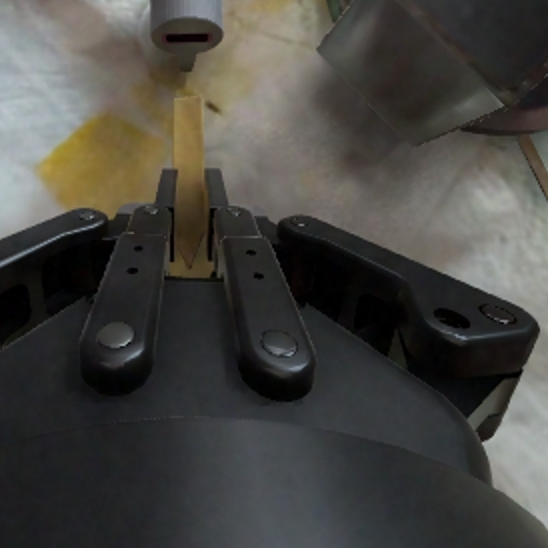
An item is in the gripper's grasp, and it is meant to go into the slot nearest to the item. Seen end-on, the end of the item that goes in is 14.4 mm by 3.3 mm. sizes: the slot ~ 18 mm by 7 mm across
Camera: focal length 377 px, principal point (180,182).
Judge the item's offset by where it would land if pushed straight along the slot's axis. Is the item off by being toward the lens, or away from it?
Away from the lens, 9.4 mm.

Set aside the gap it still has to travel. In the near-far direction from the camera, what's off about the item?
It's too far from the camera.

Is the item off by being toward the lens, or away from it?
Away from the lens, 9.4 mm.
